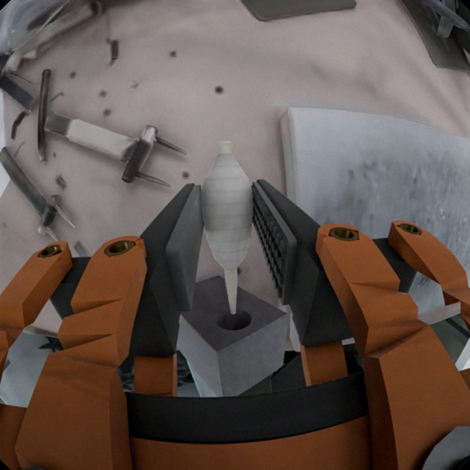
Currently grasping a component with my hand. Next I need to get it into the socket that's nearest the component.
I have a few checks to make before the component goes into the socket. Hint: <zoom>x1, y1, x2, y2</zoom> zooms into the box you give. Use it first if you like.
<zoom>170, 210, 350, 390</zoom>
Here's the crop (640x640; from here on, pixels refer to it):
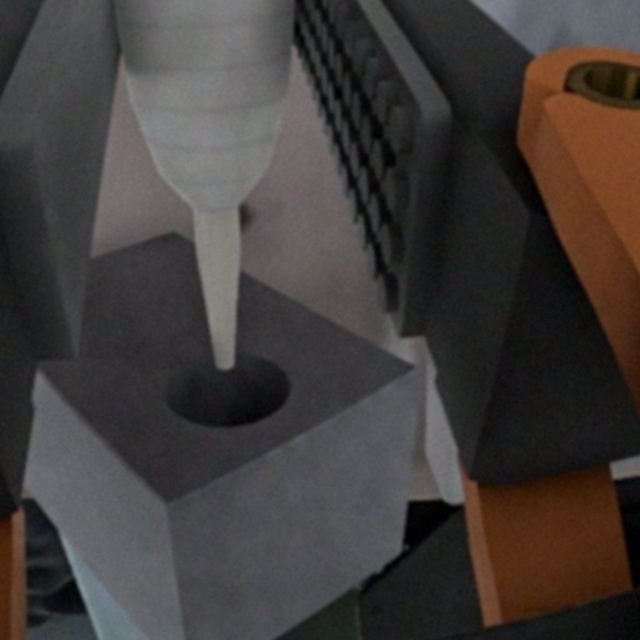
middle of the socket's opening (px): (227, 387)
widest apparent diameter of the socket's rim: 127 px
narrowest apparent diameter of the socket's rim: 74 px
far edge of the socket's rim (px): (224, 352)
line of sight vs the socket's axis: 53.7°
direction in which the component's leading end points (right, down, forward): [0.04, 0.97, 0.25]
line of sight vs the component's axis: 55.6°
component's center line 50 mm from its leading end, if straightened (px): (208, 54)
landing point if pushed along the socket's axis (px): (225, 377)
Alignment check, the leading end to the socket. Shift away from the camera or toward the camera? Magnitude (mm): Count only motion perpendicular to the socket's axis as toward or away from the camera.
toward, 3 mm
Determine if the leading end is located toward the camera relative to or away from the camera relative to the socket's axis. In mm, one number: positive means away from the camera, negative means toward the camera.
3
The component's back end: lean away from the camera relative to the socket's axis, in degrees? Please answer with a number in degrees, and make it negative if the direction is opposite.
0.2
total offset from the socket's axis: 3 mm
